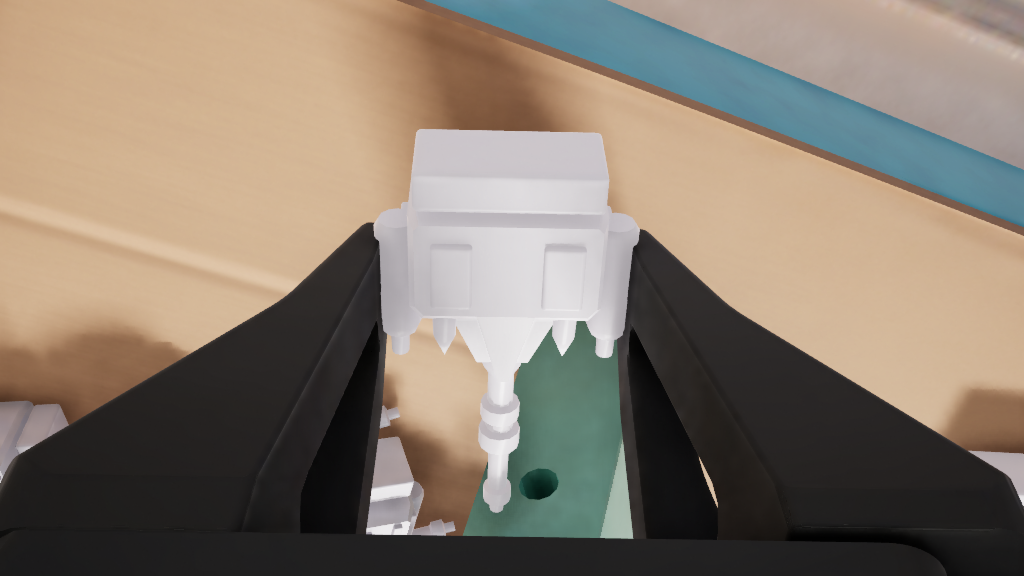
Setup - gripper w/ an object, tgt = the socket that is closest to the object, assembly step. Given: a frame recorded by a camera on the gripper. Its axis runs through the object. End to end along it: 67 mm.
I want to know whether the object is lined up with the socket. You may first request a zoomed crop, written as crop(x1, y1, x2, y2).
crop(340, 296, 620, 576)
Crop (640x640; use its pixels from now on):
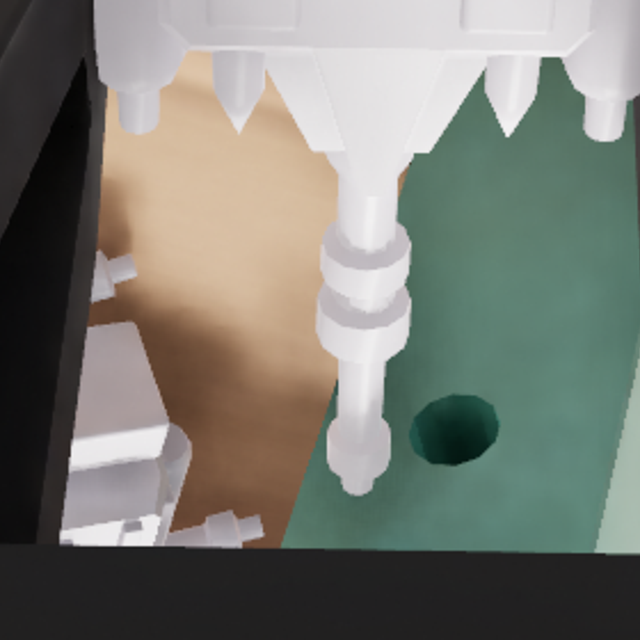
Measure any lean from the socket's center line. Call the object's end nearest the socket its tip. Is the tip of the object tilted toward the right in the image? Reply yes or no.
no
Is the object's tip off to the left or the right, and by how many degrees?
The left, 13.8°
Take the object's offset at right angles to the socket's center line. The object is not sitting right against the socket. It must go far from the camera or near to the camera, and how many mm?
Far from the camera, by 5.0 mm.
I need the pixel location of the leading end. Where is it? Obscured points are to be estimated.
[357, 483]
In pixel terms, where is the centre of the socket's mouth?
[454, 429]
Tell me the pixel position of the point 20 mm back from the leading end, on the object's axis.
[364, 270]
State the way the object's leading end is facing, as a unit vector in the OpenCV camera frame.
[-0.03, 0.81, 0.58]
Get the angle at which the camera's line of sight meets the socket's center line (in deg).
42.2°
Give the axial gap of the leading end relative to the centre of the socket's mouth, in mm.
3.1 mm
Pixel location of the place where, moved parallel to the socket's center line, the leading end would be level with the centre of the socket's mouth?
[366, 512]
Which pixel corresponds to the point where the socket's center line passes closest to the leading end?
[446, 400]
